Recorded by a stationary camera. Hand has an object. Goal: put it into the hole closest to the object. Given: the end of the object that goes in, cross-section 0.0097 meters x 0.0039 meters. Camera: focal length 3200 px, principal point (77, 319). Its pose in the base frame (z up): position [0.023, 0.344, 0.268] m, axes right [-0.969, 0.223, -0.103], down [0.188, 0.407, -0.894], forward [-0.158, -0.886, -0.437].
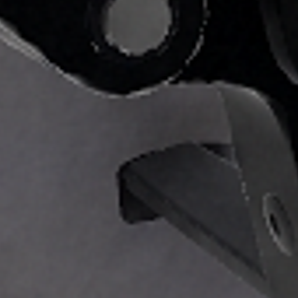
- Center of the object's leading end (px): (157, 162)
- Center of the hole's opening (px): (180, 179)
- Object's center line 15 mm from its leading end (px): (210, 198)
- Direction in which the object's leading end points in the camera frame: [-0.35, -0.29, 0.89]
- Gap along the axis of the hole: 0.0023 m
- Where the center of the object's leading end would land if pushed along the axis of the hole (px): (152, 155)

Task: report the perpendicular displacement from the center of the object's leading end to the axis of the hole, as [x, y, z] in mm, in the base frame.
[-2.9, 0.0, -3.5]

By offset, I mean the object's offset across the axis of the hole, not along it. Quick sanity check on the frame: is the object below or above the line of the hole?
Above

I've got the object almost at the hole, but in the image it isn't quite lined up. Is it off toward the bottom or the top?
top

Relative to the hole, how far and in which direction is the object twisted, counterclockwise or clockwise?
It's twisted 9° counterclockwise.

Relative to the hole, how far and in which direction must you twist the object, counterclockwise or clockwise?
Twist it 9° clockwise.

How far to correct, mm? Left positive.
-3.2 mm

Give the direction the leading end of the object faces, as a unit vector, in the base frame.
[0.14, -0.99, -0.09]

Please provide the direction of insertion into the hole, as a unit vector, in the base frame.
[0.00, -1.00, 0.00]

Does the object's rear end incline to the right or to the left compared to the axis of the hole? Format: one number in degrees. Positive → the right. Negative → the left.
7

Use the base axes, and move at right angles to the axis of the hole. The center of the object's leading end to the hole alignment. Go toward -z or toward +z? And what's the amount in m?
-z, 0.0035 m

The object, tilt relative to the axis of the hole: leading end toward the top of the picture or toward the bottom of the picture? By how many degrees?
Down, 6°

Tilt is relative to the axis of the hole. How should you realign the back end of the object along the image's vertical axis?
Tilt it down
